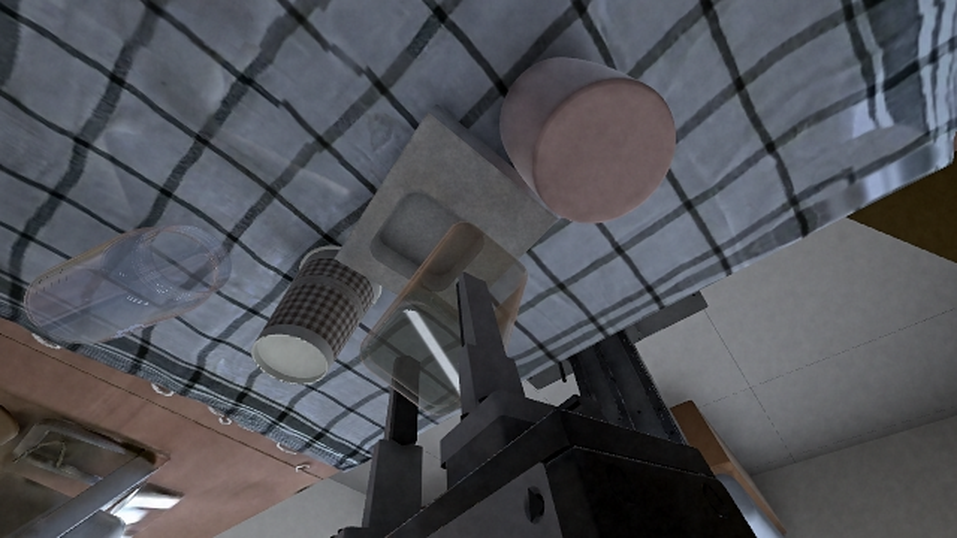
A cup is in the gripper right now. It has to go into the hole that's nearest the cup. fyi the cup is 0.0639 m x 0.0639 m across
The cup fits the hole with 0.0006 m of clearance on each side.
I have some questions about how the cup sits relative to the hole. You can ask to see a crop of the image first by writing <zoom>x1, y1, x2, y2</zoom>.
<zoom>270, 80, 620, 430</zoom>
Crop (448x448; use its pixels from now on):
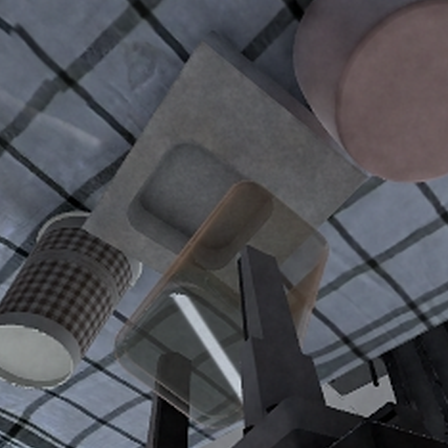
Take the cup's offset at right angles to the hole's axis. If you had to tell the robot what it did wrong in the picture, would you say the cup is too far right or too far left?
I'd say it's too far right.
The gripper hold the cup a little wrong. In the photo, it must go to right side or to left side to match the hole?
Left side
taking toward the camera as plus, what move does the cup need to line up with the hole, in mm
+12.5 mm
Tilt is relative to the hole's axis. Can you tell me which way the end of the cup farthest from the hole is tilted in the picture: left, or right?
Left
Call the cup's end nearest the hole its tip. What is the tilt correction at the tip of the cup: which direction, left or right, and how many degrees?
Left, 13°
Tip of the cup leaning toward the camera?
No
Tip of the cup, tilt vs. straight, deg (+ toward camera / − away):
-6°
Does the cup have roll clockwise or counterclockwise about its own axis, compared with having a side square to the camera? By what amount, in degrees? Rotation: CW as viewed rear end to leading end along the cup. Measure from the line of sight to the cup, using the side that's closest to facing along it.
clockwise, 13 deg
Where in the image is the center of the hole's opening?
(199, 211)
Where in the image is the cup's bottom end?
(256, 249)
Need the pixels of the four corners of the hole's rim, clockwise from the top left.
(180, 129), (283, 203), (215, 277), (118, 220)
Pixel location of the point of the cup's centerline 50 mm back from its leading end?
(231, 297)
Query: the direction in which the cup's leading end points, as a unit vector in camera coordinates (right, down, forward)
[0.20, -0.41, 0.89]
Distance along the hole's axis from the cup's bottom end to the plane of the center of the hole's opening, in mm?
9.5 mm
